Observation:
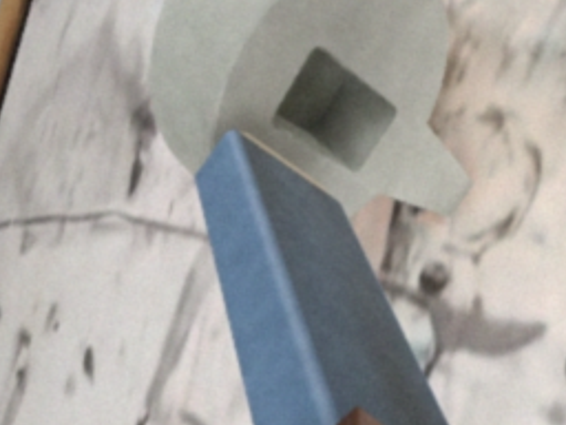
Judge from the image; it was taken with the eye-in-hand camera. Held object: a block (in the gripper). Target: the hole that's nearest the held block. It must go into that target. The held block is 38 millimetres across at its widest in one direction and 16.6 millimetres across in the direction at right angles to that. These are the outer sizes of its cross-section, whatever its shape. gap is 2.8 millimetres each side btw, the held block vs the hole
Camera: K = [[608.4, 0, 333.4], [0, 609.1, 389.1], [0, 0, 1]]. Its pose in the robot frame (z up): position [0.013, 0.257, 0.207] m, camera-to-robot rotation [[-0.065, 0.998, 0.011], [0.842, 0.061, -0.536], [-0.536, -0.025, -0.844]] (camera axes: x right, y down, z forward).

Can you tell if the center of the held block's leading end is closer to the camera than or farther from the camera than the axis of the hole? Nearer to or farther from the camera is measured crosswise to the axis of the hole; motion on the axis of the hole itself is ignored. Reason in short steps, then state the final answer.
Leading end at (268, 183), hole at (339, 116)
Gap along the axis ≈ 8.3 mm
Pushed straight in, it lands at (250, 166)
Its miss has a component of 41.6 px closer to the camera
Scale that way ≈ 2.56 px/mm
Offset = 41.6 / 2.56 = 16.2 mm
=> Closer
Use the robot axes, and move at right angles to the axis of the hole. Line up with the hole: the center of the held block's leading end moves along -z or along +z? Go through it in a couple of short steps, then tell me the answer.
Move down in the image ≈ -25.4 mm, along [0.77, -0.63, 0.11]
Move farther from the camera ≈ 16.3 mm, along [0.08, -0.07, -0.99]
z: -25.4 × 0.11 + 16.3 × -0.99 = -18.9 mm
=> -z
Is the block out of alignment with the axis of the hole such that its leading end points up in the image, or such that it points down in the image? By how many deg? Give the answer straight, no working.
12 degrees up
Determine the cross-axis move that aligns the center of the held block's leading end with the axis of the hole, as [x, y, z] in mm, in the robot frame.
[-18.2, 14.9, -18.9]
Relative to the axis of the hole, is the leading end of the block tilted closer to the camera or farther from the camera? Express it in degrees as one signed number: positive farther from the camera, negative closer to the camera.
20
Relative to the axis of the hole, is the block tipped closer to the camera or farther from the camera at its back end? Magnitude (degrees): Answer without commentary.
20 degrees closer
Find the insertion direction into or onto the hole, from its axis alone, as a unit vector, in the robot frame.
[-0.63, -0.77, 0.00]
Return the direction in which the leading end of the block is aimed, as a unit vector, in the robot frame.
[-0.72, -0.60, -0.35]
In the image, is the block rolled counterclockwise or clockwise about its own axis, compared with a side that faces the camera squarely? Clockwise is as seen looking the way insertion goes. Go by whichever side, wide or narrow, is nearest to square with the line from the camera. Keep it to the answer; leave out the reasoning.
Counterclockwise
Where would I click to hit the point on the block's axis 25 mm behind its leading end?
(289, 240)
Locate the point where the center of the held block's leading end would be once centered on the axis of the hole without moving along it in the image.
(358, 131)
